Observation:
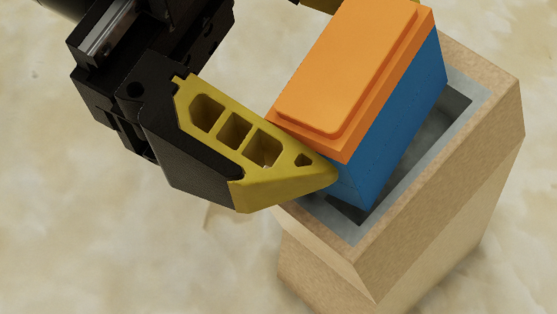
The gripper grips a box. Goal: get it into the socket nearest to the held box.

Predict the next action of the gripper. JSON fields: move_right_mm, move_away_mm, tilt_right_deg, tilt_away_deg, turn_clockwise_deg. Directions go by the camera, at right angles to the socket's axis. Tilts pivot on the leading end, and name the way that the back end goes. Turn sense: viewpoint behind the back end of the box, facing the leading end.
{"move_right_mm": 2.0, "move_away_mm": -2.4, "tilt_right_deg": -1, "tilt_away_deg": 0, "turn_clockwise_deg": 12}
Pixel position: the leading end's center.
[374, 130]
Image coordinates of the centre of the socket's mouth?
[383, 138]
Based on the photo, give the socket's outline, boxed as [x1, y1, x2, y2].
[294, 57, 473, 226]
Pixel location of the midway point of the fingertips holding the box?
[373, 102]
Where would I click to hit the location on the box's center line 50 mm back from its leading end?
[347, 59]
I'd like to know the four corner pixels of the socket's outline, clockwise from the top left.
[405, 57], [473, 100], [359, 226], [294, 176]
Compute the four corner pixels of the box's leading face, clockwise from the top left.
[380, 55], [448, 81], [368, 212], [299, 180]
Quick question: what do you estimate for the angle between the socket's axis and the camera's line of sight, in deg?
31 deg
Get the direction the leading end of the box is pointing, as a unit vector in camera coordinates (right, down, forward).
[0.19, 0.46, 0.87]
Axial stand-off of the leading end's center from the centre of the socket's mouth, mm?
4.4 mm
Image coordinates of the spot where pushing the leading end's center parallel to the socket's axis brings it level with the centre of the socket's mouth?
[376, 135]
